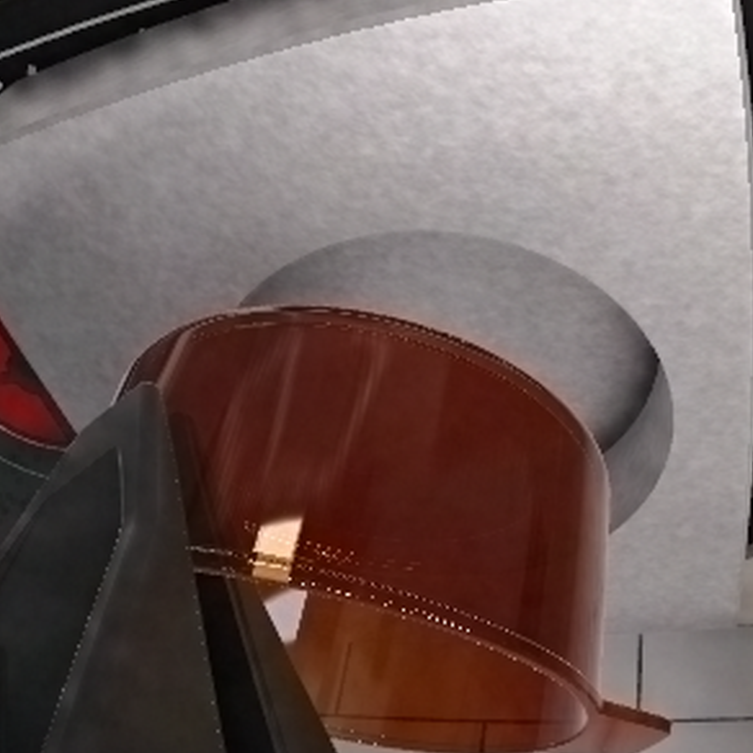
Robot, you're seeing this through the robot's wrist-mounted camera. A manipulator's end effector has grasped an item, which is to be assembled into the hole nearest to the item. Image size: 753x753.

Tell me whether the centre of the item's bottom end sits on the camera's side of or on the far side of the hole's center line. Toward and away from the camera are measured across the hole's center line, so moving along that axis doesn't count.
camera's side
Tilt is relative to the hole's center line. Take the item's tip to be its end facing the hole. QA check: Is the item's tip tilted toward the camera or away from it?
The tip is tilted 14° toward the camera.
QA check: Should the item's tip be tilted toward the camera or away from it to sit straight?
The tip should be tilted 14° away from the camera.
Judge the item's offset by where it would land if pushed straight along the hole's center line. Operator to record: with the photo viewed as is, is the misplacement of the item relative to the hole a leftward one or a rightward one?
Leftward
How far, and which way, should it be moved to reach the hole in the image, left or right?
12 mm right
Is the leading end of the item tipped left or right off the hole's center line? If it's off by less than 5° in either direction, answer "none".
none
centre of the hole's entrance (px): (436, 435)
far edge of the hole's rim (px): (405, 570)
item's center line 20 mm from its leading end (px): (334, 569)
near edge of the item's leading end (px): (374, 303)
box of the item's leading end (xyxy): [131, 298, 604, 559]
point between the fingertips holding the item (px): (136, 427)
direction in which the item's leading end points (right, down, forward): [0.24, -0.87, 0.44]
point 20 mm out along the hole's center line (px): (424, 521)
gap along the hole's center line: 15 mm
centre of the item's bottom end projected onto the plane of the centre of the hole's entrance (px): (374, 397)
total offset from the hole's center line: 14 mm
